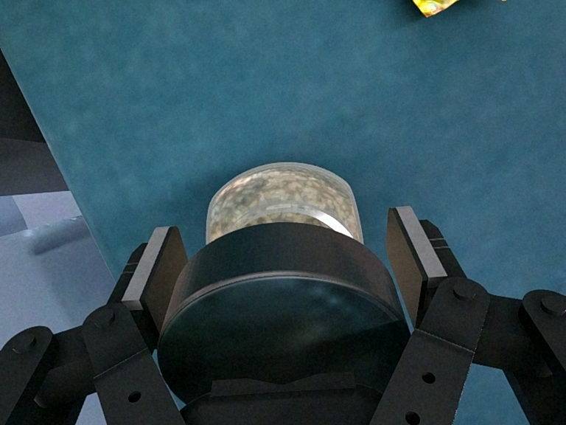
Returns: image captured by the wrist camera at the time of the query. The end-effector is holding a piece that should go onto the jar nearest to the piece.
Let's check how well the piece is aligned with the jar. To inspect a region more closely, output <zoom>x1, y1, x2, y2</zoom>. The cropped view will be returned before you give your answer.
<zoom>110, 85, 450, 425</zoom>
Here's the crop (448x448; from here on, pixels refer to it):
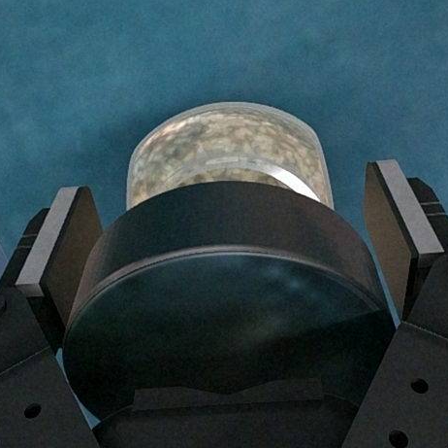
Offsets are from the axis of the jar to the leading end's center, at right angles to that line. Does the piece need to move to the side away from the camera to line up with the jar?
Yes
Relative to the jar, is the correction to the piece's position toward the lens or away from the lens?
Away from the lens
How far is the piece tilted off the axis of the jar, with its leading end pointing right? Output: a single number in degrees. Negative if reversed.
-1
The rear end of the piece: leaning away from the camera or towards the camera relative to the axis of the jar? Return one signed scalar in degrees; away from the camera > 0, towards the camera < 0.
27
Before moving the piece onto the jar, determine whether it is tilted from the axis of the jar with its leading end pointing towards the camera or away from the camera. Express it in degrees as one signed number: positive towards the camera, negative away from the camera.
27
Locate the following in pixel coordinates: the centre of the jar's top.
(233, 261)
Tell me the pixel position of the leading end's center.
(230, 298)
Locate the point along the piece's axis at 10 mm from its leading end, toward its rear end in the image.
(230, 334)
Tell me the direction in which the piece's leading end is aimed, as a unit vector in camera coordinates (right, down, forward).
[0.00, -0.55, 0.84]
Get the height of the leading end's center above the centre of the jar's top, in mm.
31 mm
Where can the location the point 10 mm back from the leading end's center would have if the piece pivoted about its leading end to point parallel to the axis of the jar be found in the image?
(229, 315)
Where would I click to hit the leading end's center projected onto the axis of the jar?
(232, 301)
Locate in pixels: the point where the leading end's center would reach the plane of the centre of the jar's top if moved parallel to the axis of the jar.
(231, 259)
